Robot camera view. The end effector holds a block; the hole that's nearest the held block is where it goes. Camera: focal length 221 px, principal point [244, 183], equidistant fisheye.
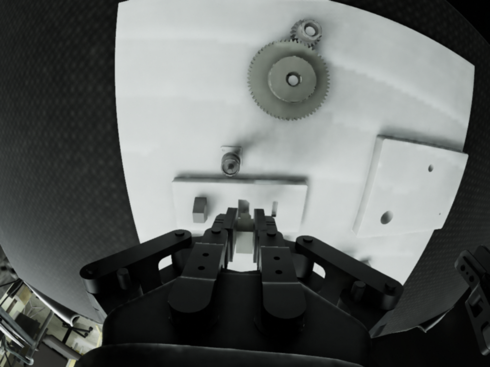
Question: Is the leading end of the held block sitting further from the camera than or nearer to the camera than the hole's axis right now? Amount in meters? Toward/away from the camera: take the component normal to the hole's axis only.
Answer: Further, 0.0011 m
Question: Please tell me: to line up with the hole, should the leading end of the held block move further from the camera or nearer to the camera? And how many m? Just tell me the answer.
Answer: Nearer, 0.0011 m
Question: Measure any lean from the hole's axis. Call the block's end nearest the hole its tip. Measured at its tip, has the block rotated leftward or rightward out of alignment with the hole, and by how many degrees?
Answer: Rightward, 3°
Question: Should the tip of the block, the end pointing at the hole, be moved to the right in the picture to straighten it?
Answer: No
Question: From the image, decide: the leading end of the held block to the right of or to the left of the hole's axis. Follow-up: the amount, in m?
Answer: Right, 0.0013 m
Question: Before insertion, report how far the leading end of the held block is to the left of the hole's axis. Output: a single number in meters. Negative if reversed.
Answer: -0.0013
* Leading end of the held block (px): [245, 221]
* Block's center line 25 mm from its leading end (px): [244, 242]
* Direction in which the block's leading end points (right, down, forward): [0.04, -0.44, 0.90]
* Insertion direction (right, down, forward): [-0.02, -0.42, 0.91]
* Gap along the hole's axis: 0.0182 m
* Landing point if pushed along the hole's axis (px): [245, 210]
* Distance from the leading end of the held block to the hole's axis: 0.0017 m
